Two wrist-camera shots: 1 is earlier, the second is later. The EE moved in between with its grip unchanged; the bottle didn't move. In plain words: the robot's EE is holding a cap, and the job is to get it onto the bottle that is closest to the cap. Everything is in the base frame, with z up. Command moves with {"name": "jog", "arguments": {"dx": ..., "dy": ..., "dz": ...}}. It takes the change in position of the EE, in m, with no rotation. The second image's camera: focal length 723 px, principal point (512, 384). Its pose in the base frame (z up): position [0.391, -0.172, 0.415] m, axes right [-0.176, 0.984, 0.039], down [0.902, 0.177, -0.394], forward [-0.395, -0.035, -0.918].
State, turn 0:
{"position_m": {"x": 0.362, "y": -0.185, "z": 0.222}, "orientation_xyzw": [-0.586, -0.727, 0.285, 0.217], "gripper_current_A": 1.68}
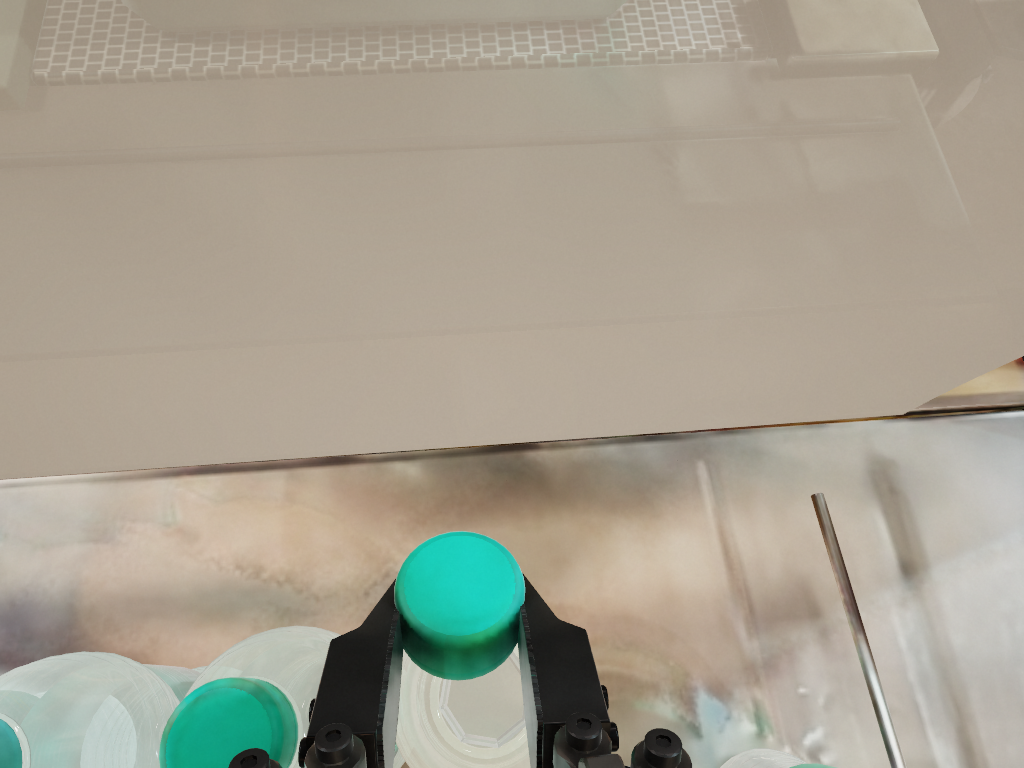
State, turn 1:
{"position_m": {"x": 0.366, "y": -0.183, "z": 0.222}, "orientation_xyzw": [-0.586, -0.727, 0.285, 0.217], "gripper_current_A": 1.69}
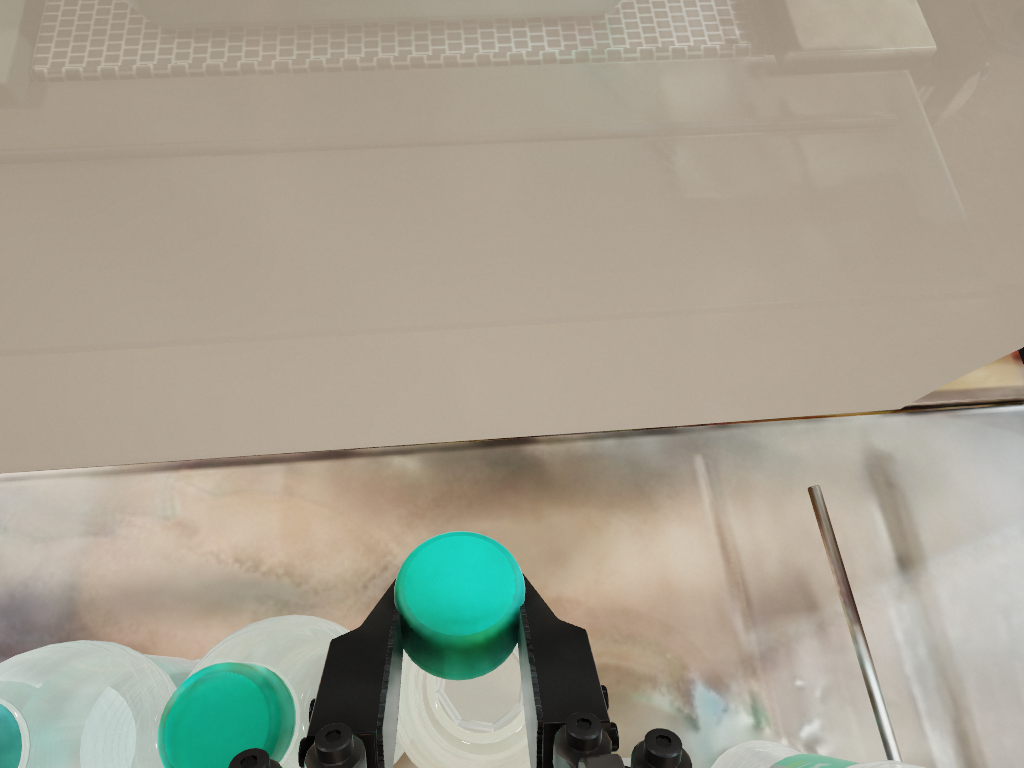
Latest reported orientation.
[-0.586, -0.727, 0.285, 0.217]

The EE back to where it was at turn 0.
{"name": "jog", "arguments": {"dx": -0.004, "dy": -0.002, "dz": 0.000}}
